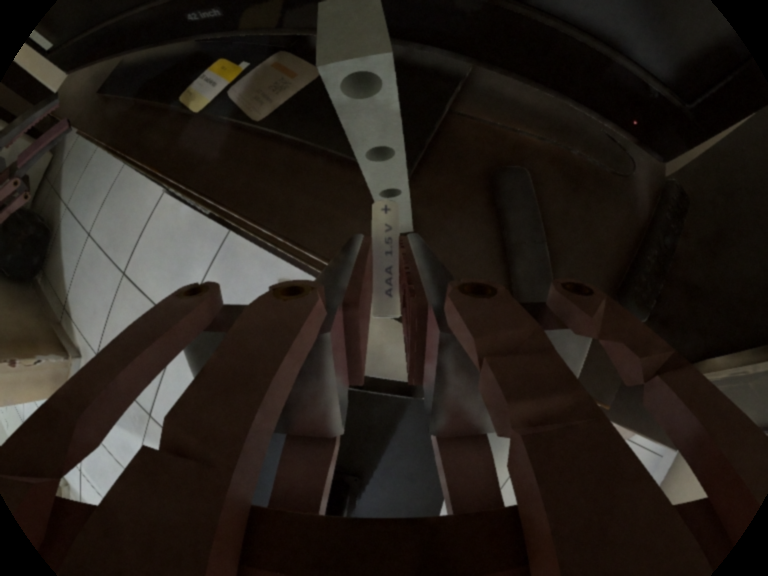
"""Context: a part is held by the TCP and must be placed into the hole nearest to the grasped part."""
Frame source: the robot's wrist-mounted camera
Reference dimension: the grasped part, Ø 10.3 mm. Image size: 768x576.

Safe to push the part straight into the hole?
No. Swing the part's back end 6° right, pivoting on its leading end. Shift the part 3 mm towards the camera. Then slide it straight in.
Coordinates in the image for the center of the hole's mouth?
[380, 154]
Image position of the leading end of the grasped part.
[385, 202]
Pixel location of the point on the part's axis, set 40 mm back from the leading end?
[385, 305]
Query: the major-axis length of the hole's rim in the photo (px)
30 px
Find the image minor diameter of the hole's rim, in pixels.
15 px
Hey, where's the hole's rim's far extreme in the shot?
[381, 161]
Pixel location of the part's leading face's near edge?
[384, 196]
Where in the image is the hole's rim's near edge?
[379, 146]
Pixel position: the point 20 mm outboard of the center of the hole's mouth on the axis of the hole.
[385, 198]
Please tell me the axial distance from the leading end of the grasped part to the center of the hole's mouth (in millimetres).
20 mm
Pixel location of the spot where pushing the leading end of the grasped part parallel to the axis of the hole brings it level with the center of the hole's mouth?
[380, 157]
